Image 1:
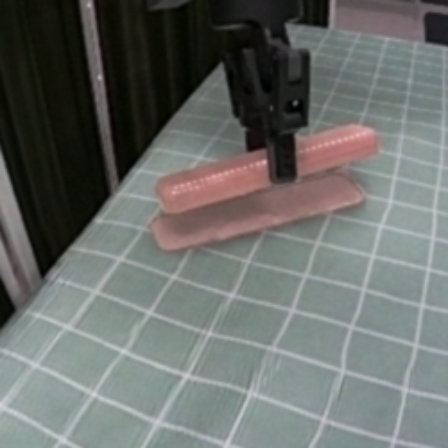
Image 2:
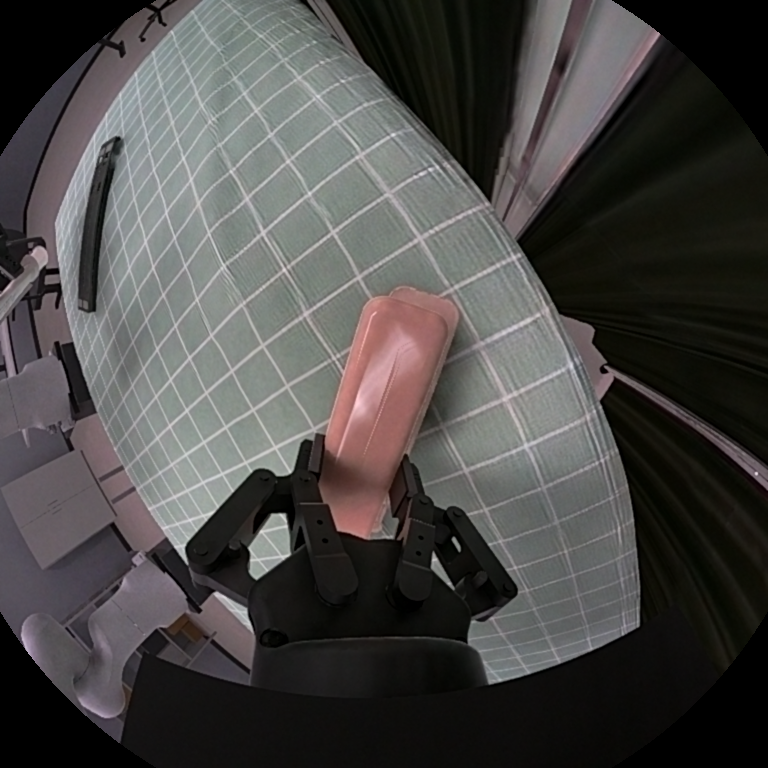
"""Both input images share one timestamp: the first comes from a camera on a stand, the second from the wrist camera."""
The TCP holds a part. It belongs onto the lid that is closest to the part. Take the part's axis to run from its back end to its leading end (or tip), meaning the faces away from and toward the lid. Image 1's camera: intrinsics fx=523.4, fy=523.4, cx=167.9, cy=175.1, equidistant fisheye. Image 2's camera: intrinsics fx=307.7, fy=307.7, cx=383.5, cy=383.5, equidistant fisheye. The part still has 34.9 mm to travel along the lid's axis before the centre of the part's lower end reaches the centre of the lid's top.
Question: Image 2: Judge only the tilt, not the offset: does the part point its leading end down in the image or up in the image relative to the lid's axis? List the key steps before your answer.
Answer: Leading end at (357, 456)
20 mm back along its center line: (358, 474)
If it were straight, that would be at (344, 472)
The difference has a component of 1.5 px down in the image
At about 1.49 px/mm, that's 1.5 / 1.49 = 1.0 mm
Its back end leans asin(1.0 / 20) = 3° that way, so its leading end points up in the image
=> Up

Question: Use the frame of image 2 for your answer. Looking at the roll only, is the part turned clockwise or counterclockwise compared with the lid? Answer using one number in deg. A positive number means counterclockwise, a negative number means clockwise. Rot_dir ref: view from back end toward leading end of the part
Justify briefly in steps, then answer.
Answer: Across its leading end, its midline runs from (321, 447) to (390, 463)
Matched to the lid, that would run from (321, 448) to (391, 462)
So it's rolled about 1° clockwise
=> -1

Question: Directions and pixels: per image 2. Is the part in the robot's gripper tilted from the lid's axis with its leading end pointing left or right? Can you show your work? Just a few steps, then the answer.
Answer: Leading end at (357, 456)
20 mm back along its center line: (358, 474)
If it were straight, that would be at (344, 472)
The difference has a component of 12.7 px right
At about 1.68 px/mm, that's 12.7 / 1.68 = 7.6 mm
Its back end leans asin(7.6 / 20) = 22° that way, so its leading end points left
=> Left

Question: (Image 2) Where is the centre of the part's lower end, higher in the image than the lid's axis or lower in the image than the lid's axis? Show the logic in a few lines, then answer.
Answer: Leading end at (357, 456), lid at (384, 430)
Gap along the axis ≈ 34.9 mm
Pushed straight on, it lands at (373, 433)
Its miss has a component of 4.9 px down in the image
Scale that way ≈ 1.27 px/mm
Offset = 4.9 / 1.27 = 3.9 mm
=> Lower

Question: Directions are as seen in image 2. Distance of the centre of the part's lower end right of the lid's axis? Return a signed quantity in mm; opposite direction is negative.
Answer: -8.1

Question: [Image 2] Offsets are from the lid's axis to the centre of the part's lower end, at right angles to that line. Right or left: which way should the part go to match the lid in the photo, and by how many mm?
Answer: Right, 8.1 mm

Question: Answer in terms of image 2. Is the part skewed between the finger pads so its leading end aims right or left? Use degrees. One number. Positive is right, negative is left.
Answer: 0
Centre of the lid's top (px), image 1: (262, 206)
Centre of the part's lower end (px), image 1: (273, 176)
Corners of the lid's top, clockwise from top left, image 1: (146, 215), (344, 167), (371, 196), (160, 252)
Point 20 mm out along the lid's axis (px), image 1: (263, 188)
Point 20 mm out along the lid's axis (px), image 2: (376, 442)
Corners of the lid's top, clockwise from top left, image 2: (392, 281), (467, 305), (378, 534), (327, 511)
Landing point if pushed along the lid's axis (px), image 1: (272, 209)
